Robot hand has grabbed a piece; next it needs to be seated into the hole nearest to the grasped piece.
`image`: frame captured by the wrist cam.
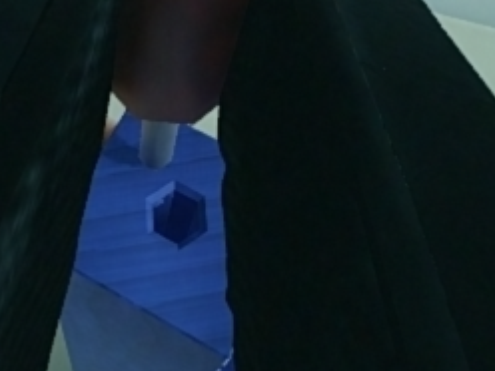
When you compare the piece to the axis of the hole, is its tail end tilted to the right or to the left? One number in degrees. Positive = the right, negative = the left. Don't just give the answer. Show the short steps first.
Bottom at (154, 162)
30 mm back along its center line: (174, 32)
If it were straight, that would be at (172, 39)
The difference has a component of 0.4 px to the right
At about 10.92 px/mm, that's 0.4 / 10.92 = 0.0 mm
Its tail end leans asin(0.0 / 30) = 0° that way
Answer: 0

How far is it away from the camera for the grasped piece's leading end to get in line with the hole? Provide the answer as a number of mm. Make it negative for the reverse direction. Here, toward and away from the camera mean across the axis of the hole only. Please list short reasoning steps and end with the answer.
Bottom at (154, 162), hole at (176, 214)
Gap along the axis ≈ 1.1 mm
Pushed straight in, it lands at (153, 165)
Its miss has a component of 43.2 px further from the camera
Scale that way ≈ 8.16 px/mm
Offset = 43.2 / 8.16 = 5.3 mm
Answer: -5.3

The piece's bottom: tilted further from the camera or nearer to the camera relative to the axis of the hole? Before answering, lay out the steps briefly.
Bottom at (154, 162)
30 mm back along its center line: (174, 32)
If it were straight, that would be at (172, 39)
The difference has a component of 7.5 px further from the camera
At about 9.48 px/mm, that's 7.5 / 9.48 = 0.8 mm
Its tail end leans asin(0.8 / 30) = 2° that way, so its bottom points nearer to the camera
Answer: Nearer

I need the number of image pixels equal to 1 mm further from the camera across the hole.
8.5
